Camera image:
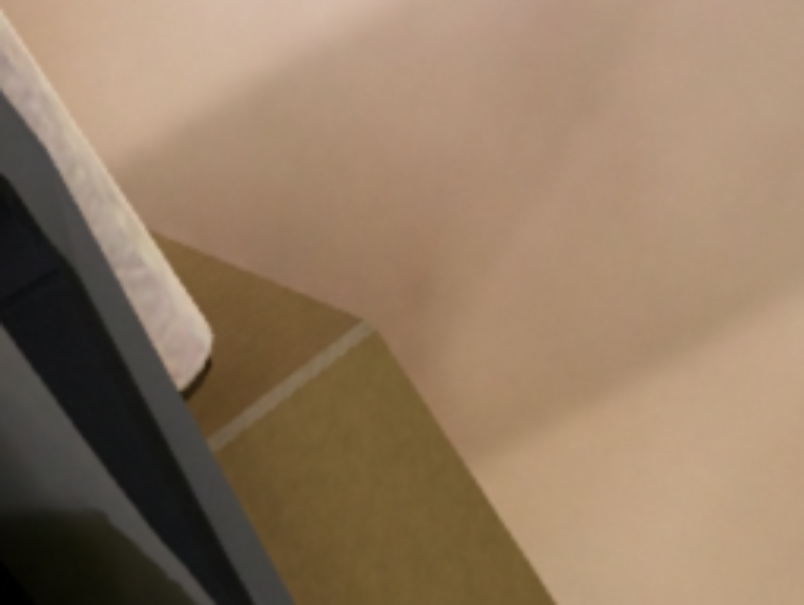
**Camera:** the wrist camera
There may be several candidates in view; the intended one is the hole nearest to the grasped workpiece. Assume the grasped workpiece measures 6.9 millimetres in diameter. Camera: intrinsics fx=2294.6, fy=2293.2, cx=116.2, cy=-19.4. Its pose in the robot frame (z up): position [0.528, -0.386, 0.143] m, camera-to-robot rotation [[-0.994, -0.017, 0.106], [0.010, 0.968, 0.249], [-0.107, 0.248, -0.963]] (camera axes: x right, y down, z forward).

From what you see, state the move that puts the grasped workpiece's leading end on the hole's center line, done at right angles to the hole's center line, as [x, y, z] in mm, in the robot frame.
[2.0, 1.3, -2.5]
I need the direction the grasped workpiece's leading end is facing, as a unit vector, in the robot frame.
[-0.51, 0.86, -0.08]
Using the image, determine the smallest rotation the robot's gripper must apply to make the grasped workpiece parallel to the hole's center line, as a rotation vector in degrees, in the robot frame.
[4, 2, 2]
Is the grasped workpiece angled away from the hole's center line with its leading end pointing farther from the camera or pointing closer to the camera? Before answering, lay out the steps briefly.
If it were straight, the grasped workpiece would be seen about 72° from end-on
It's seen about 68° from end-on
Its rear end leans 72 - 68 = 4° closer to the camera, so its leading end points farther from the camera
Final answer: Farther
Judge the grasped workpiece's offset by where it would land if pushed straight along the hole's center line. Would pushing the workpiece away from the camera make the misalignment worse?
No
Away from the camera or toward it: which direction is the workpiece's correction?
Away from the camera.
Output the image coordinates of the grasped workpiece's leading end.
[154, 379]
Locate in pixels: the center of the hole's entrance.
[134, 407]
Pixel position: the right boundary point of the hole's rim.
[210, 354]
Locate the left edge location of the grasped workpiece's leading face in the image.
[91, 423]
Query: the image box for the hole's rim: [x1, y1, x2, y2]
[58, 351, 210, 465]
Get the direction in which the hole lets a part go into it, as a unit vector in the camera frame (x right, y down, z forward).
[0.54, 0.83, 0.15]
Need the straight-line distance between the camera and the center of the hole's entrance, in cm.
10.9 cm
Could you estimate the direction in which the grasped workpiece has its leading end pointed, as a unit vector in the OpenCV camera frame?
[0.53, 0.82, 0.23]
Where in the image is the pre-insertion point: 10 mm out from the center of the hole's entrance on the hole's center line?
[16, 234]
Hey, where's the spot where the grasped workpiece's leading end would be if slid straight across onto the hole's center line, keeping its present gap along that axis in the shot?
[116, 381]
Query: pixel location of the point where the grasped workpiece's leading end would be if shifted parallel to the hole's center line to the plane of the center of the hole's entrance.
[172, 406]
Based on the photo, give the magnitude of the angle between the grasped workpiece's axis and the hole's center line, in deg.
5
